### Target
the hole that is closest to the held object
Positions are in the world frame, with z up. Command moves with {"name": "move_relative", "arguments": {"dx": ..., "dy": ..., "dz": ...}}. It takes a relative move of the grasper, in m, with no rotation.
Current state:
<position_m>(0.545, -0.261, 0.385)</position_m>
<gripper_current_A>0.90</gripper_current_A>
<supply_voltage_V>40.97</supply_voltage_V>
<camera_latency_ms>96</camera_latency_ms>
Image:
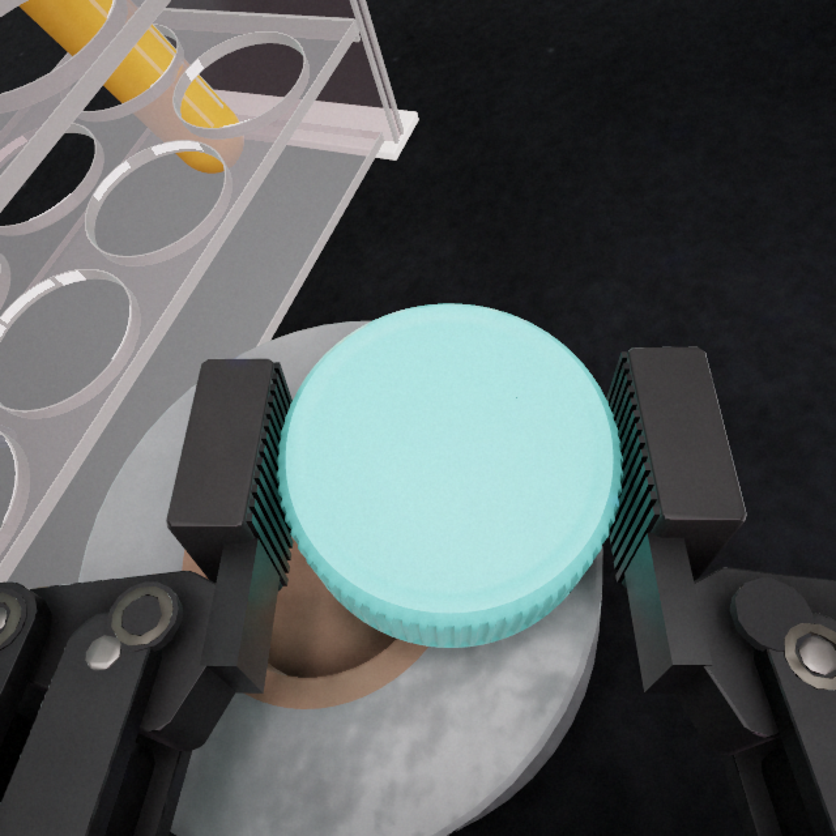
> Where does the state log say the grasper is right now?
(0.545, -0.261, 0.385)

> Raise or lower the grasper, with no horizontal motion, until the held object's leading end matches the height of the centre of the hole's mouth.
{"name": "move_relative", "arguments": {"dx": 0.000, "dy": 0.000, "dz": -0.017}}

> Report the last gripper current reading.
0.90 A

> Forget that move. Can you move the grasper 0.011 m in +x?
{"name": "move_relative", "arguments": {"dx": 0.011, "dy": 0.000, "dz": 0.000}}
